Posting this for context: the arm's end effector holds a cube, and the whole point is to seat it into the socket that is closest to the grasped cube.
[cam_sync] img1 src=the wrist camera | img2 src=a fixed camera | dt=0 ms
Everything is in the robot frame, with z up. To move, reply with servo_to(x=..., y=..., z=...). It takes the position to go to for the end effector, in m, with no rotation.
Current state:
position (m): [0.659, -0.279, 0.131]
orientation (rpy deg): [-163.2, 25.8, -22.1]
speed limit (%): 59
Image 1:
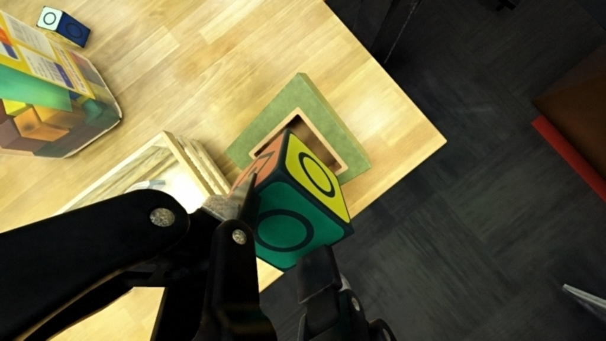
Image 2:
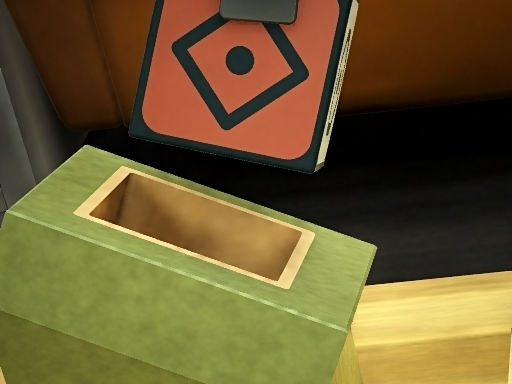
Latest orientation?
[-163.2, 25.8, -22.1]
